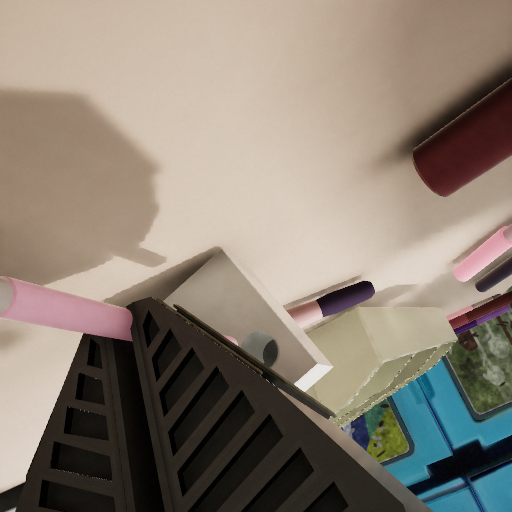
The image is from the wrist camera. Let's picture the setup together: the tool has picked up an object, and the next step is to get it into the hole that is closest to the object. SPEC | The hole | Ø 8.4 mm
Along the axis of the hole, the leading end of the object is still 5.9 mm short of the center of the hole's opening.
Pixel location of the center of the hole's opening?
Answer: (259, 351)
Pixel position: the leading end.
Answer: (229, 347)
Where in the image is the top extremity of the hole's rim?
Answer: (262, 331)
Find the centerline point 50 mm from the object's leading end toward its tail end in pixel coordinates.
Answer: (74, 313)
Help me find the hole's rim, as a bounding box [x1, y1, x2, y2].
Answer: [240, 331, 278, 371]
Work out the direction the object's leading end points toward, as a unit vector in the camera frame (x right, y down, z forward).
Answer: [0.34, 0.24, 0.91]
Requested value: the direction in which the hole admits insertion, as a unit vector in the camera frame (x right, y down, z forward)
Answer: [0.25, 0.21, 0.95]
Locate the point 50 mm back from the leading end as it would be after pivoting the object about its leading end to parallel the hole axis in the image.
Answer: (108, 324)
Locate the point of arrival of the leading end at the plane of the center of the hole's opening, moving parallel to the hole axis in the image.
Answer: (237, 348)
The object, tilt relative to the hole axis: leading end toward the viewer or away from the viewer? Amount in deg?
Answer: Toward, 5.9°
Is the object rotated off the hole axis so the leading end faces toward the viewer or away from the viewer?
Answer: Toward
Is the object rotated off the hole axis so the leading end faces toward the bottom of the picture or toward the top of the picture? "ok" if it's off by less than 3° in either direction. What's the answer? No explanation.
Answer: ok
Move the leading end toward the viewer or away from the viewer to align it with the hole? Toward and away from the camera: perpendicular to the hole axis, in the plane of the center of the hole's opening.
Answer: Toward
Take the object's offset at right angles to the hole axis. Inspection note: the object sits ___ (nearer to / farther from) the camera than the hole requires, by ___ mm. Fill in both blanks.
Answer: Farther from, 5 mm
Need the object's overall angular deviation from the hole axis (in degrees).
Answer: 5.9°
